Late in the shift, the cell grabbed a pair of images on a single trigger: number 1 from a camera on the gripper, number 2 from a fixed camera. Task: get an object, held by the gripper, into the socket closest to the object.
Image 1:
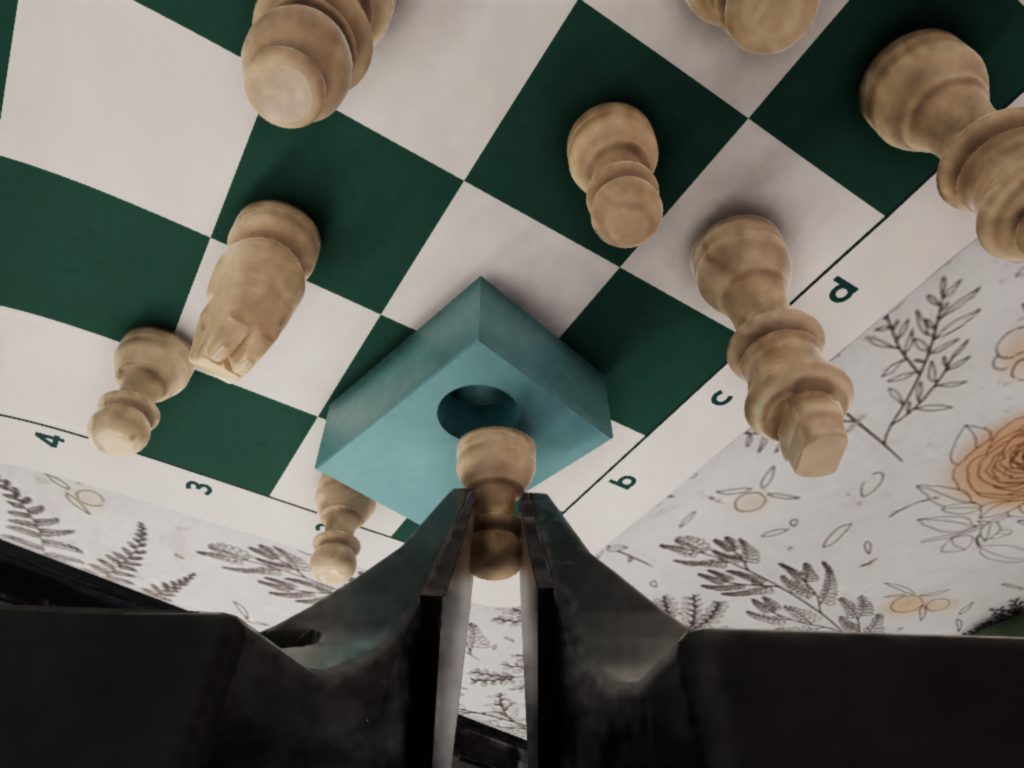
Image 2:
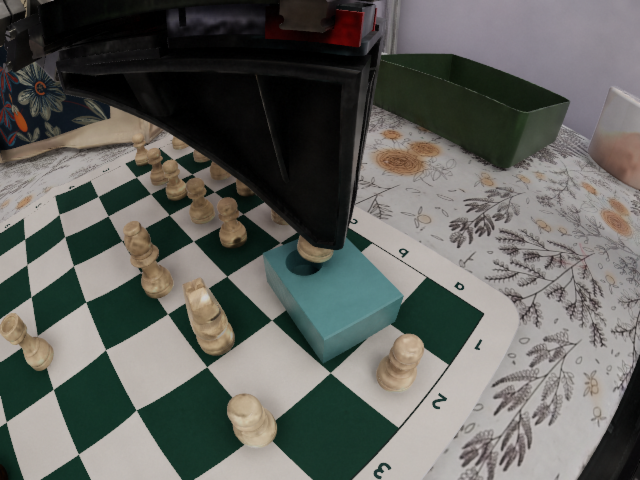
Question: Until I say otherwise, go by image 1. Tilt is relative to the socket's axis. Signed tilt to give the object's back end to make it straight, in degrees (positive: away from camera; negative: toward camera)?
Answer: -10°

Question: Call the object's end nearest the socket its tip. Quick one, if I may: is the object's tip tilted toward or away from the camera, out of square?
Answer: Toward

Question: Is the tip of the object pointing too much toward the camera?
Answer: Yes

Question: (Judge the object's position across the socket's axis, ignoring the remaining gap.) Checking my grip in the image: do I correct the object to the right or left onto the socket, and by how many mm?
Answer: Left, 3.9 mm

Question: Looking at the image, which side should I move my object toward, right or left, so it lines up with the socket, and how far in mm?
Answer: Left, 3.9 mm

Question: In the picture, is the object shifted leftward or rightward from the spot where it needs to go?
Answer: It's shifted rightward.

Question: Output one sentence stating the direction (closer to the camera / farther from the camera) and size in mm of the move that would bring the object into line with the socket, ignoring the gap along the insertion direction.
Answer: Move it 4.1 mm closer to the camera.

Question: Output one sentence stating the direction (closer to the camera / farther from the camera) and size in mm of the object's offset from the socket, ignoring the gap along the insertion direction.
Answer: The object is 4.1 mm farther from the camera.

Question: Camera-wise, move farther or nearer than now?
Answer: Nearer
